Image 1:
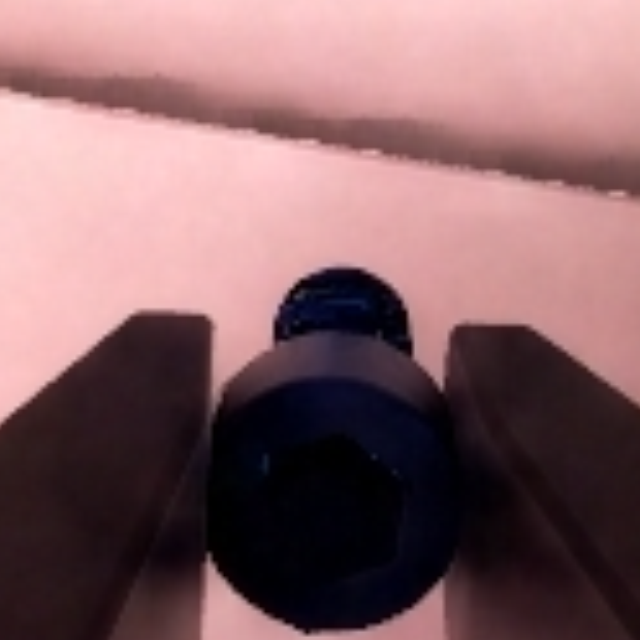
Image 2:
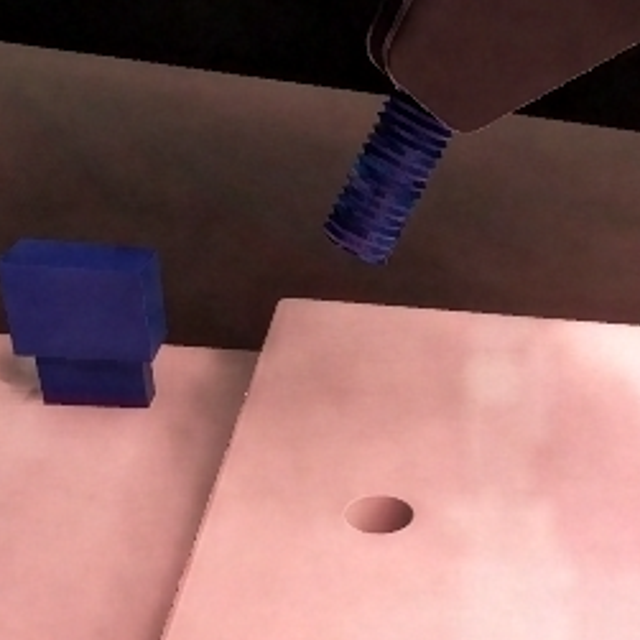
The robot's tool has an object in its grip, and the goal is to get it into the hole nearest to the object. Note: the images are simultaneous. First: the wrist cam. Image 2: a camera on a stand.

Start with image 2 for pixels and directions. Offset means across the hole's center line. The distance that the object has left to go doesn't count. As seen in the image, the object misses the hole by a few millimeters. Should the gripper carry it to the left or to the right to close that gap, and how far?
To the right, 3.5 mm
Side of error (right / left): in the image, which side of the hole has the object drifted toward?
Left
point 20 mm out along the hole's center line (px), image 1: (257,398)
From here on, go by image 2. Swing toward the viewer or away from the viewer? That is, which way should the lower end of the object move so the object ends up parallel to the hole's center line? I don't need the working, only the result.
away
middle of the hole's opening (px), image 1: (269,422)
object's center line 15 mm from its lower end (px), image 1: (338,410)
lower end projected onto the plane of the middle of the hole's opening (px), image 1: (346,385)
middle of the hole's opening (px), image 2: (379,513)
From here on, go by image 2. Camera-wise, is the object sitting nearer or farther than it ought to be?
farther
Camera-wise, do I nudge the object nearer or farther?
nearer
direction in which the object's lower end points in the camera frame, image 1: [0.08, -0.14, 0.99]
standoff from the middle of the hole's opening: 35.1 mm
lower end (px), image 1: (342,329)
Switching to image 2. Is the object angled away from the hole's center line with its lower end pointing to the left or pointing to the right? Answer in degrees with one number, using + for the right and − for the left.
-23
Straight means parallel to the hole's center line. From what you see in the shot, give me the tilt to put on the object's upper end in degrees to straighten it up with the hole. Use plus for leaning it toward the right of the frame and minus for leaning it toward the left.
-23°
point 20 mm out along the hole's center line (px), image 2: (382,381)
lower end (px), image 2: (354,246)
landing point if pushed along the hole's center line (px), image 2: (353,490)
